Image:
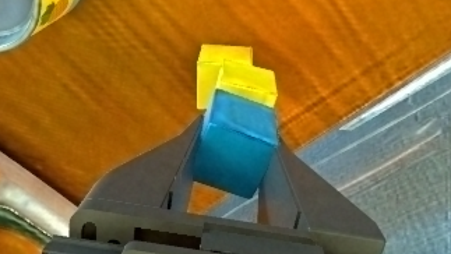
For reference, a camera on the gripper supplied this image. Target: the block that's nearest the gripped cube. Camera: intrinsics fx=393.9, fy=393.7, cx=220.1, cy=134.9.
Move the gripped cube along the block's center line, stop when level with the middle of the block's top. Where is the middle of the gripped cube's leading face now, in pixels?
(235, 110)
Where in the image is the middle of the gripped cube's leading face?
(234, 124)
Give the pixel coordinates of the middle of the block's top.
(240, 115)
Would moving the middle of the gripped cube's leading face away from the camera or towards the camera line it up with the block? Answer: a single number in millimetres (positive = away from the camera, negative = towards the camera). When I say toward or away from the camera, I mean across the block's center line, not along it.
3
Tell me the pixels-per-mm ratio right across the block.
2.1
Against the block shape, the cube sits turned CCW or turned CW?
CW
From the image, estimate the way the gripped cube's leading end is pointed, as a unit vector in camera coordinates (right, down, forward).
[0.07, -0.54, 0.84]
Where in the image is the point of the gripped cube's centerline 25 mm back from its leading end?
(231, 156)
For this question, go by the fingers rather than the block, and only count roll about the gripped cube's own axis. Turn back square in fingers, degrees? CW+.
-12°
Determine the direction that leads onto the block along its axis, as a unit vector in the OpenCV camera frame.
[0.07, -0.52, 0.85]
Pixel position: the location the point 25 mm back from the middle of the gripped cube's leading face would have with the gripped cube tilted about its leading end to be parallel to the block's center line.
(232, 156)
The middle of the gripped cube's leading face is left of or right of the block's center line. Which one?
left
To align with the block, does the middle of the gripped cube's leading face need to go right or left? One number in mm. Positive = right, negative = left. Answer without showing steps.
2
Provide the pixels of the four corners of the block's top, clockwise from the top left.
(217, 80), (278, 94), (260, 148), (205, 135)
